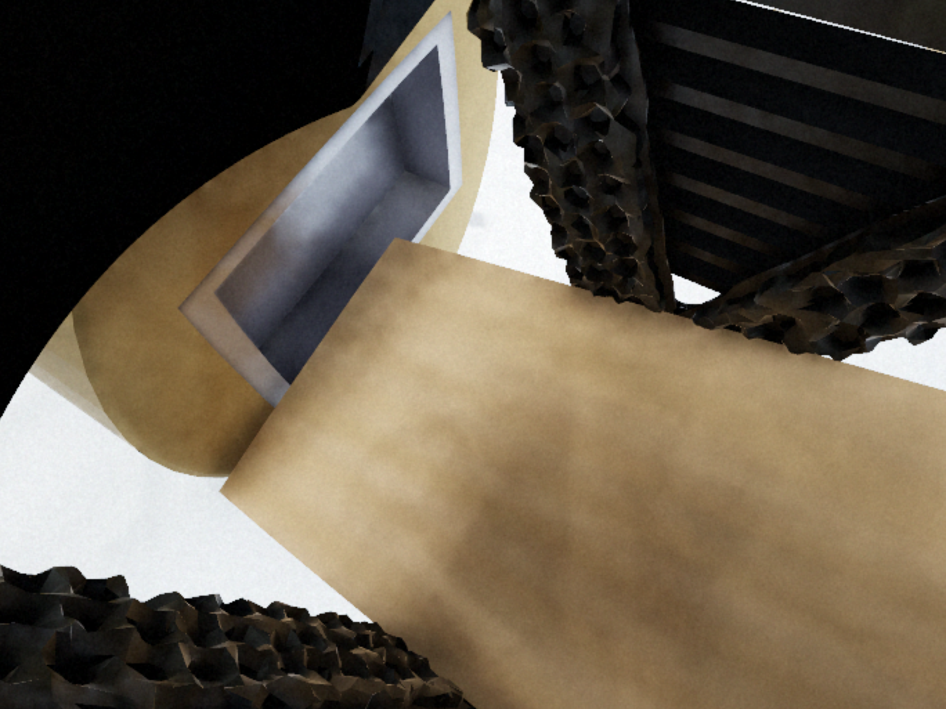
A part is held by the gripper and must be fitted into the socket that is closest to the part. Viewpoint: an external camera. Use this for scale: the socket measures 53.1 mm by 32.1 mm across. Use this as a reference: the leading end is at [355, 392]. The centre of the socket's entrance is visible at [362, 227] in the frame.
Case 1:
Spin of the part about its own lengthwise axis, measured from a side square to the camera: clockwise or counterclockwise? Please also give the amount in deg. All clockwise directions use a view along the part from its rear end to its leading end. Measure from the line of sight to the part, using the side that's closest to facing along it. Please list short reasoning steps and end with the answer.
Across its leading end, its midline runs from [275, 513] to [426, 284]
Square to the camera, that would run from [288, 516] to [419, 275]
So it's rolled about 8° clockwise
=> 8° clockwise
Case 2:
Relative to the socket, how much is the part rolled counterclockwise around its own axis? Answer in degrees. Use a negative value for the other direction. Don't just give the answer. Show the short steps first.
Across its leading end, its midline runs from [275, 513] to [426, 284]
Matched to the socket, that would run from [266, 509] to [431, 293]
So it's rolled about 6° counterclockwise
=> +6
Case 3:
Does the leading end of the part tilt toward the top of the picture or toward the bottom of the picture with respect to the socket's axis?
Down
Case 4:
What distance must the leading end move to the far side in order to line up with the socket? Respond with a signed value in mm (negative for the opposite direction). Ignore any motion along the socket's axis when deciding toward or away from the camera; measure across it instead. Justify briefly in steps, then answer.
Leading end at [355, 392], socket at [362, 227]
Gap along the axis ≈ 6.3 mm
Pushed straight in, it lands at [329, 377]
Its miss has a component of 39.3 px to the far side
Scale that way ≈ 2.73 px/mm
Offset = 39.3 / 2.73 = 14.4 mm
=> -14.4
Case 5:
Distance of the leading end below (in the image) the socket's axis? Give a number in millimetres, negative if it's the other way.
+26.3
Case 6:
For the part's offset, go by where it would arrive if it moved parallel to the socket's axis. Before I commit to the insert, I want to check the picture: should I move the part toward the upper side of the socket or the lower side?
Move it toward the upper side in the picture.
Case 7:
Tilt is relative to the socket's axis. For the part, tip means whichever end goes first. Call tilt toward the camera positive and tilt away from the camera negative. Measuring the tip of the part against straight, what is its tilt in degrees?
-16°
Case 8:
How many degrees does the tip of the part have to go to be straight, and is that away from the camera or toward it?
16°, toward the camera
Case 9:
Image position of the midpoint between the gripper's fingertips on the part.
[570, 510]
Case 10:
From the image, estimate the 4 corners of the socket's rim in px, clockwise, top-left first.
[438, 40], [451, 189], [295, 393], [210, 292]
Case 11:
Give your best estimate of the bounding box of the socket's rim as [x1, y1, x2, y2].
[210, 40, 451, 393]
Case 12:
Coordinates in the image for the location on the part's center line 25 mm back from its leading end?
[460, 447]
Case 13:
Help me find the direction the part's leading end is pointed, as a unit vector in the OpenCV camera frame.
[-0.77, -0.33, 0.54]
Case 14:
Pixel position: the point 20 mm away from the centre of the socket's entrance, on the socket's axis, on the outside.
[465, 275]
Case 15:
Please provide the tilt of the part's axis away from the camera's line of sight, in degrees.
51
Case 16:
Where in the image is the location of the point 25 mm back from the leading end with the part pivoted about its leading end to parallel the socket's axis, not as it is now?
[470, 458]
